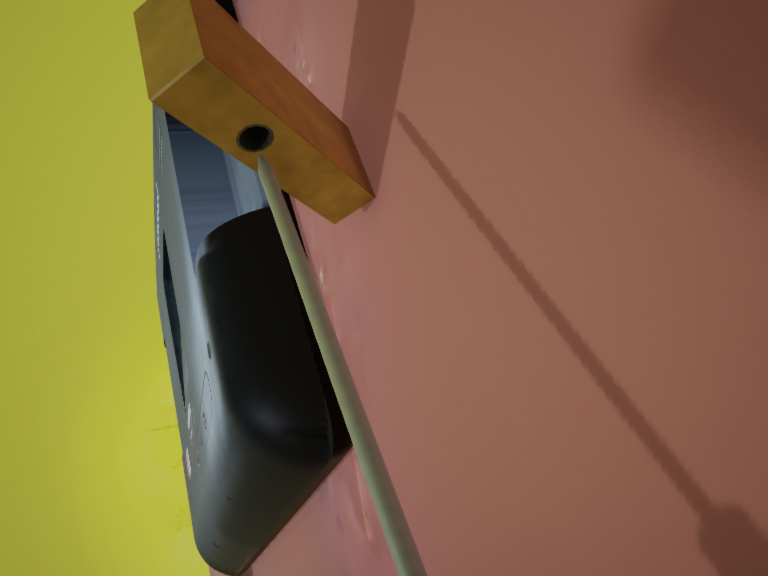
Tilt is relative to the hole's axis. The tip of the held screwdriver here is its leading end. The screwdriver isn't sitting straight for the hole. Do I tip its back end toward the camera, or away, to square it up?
Away

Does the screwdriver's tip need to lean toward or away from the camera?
It needs to lean toward the camera.

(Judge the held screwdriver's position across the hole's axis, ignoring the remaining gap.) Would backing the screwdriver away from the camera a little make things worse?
Yes
